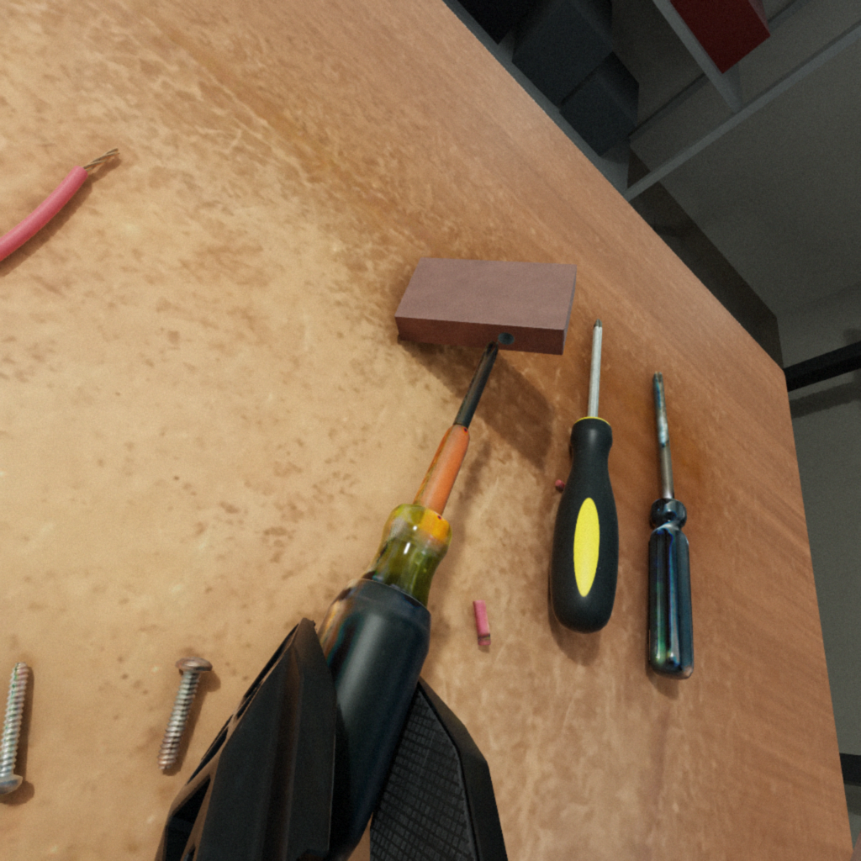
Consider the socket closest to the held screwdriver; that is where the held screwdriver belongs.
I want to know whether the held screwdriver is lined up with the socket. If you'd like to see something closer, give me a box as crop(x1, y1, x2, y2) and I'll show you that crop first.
crop(420, 300, 560, 440)
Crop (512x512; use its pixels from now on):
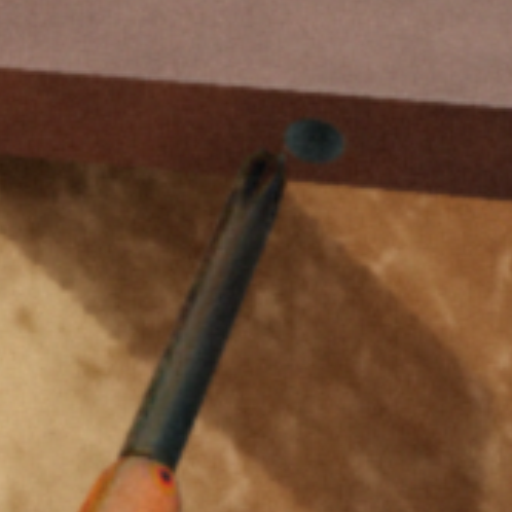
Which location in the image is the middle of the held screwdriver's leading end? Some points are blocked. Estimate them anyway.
[272, 158]
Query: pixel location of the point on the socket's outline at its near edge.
[320, 121]
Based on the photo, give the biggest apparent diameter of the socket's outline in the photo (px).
59
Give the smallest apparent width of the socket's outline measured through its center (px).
41
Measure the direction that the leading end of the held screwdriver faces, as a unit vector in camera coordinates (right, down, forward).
[0.35, -0.77, 0.53]
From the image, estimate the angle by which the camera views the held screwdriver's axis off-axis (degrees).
47
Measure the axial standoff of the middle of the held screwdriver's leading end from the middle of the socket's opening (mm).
6.3
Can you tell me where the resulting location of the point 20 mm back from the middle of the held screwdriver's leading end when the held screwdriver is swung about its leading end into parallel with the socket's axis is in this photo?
[224, 323]
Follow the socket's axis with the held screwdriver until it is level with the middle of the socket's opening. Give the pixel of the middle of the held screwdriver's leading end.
[286, 109]
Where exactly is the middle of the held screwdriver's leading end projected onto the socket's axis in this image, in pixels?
[300, 189]
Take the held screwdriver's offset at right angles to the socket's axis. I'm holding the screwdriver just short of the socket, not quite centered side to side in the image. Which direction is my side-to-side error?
Leftward.
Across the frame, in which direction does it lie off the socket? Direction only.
left
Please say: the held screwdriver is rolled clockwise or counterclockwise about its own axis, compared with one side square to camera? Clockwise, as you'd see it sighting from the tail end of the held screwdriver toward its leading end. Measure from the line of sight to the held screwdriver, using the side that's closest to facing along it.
Counterclockwise
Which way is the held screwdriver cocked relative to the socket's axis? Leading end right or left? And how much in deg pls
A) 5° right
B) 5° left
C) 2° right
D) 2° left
A
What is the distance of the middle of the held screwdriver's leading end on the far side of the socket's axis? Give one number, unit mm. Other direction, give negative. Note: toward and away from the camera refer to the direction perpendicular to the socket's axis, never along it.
-3.0
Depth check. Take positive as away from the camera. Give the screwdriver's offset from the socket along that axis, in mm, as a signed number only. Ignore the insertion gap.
-3.0
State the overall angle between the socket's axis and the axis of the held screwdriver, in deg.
5
